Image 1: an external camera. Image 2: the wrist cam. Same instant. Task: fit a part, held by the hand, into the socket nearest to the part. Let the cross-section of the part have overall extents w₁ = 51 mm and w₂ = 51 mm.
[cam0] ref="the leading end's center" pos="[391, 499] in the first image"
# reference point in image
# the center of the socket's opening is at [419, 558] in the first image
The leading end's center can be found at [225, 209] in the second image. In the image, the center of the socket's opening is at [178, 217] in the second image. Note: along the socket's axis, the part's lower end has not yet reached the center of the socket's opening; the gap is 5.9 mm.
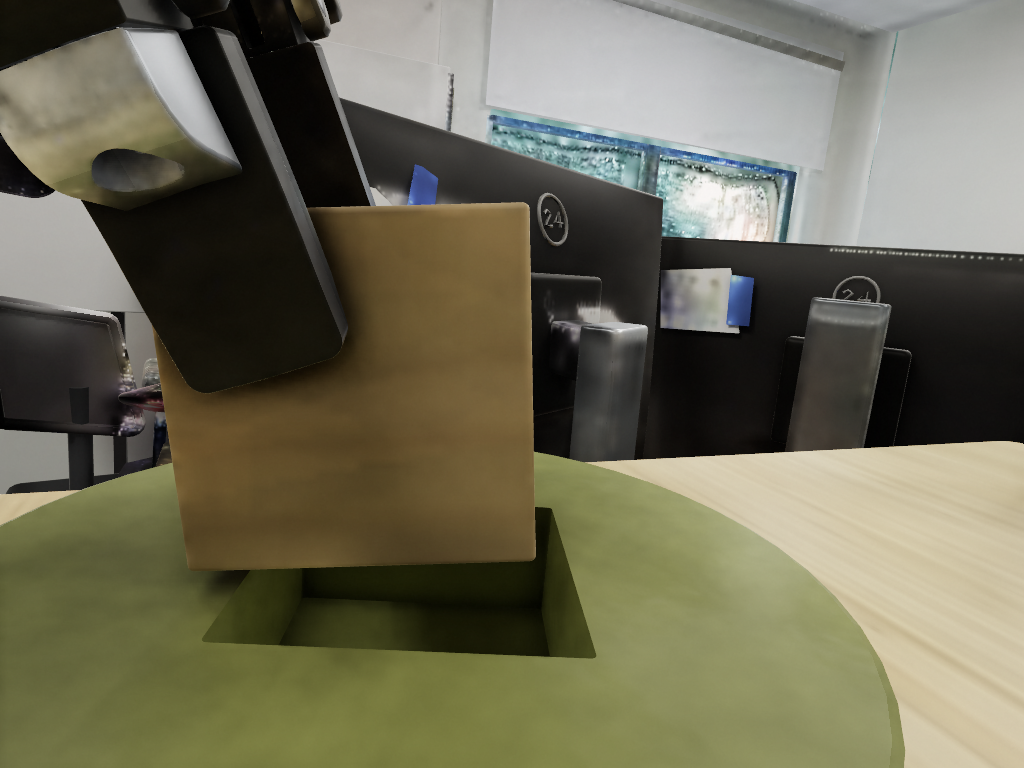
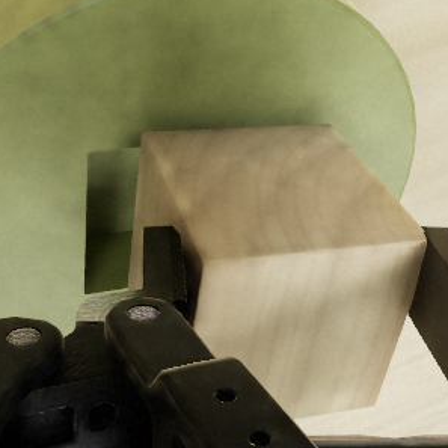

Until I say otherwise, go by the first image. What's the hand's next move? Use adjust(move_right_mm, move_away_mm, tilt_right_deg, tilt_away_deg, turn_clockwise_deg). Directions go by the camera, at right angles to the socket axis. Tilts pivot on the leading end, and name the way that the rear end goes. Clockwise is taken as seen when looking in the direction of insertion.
adjust(5.6, -11.3, 7, 0, -2)

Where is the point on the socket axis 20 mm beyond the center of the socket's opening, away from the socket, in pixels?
[426, 446]

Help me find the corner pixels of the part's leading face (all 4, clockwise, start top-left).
[296, 457], [524, 451], [536, 563], [186, 573]

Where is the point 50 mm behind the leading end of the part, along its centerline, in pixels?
[371, 221]

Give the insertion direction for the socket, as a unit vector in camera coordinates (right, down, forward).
[-0.09, 0.98, 0.19]

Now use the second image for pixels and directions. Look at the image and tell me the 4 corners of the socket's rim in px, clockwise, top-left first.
[87, 152], [282, 133], [251, 269], [83, 294]

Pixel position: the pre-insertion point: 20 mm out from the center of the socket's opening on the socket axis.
[200, 269]

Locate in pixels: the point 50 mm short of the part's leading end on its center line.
[298, 341]

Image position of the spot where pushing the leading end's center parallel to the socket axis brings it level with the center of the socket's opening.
[218, 195]

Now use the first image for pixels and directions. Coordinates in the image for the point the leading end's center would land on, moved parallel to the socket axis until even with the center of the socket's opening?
[389, 529]

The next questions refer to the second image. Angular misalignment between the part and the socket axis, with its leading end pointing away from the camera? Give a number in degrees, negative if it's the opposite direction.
+6

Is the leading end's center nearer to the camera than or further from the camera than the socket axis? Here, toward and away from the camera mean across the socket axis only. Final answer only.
nearer
